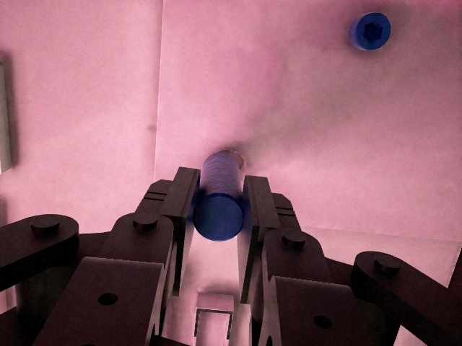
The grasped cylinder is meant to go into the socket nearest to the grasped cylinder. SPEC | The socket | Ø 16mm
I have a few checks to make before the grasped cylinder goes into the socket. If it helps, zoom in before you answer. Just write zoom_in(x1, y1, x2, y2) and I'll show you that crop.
zoom_in(160, 90, 280, 210)
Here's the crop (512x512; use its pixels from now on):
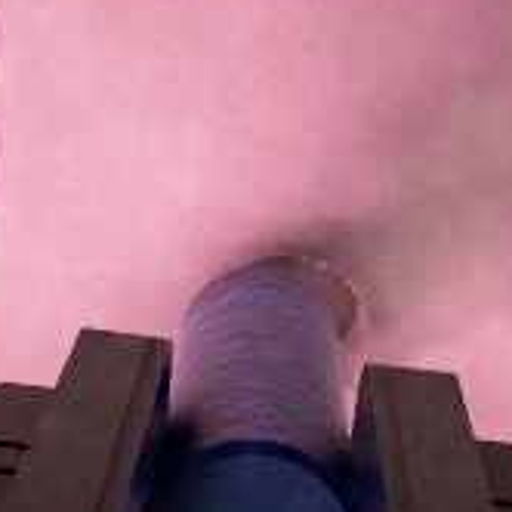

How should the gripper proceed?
Swing the grasped cylinder's tail end 2° further from the camera, pivoting on its leading end. Shift the grasped cylinder 3 mm to the right. Then slide it straight in.
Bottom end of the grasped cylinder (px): [257, 343]
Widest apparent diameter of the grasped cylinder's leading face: 160 px
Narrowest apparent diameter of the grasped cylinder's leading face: 152 px
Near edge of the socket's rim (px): [286, 256]
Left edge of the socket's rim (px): [202, 334]
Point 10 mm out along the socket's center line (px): [285, 370]
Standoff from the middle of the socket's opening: 4 mm
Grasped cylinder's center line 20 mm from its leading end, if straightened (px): [253, 419]
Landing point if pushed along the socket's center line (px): [257, 331]
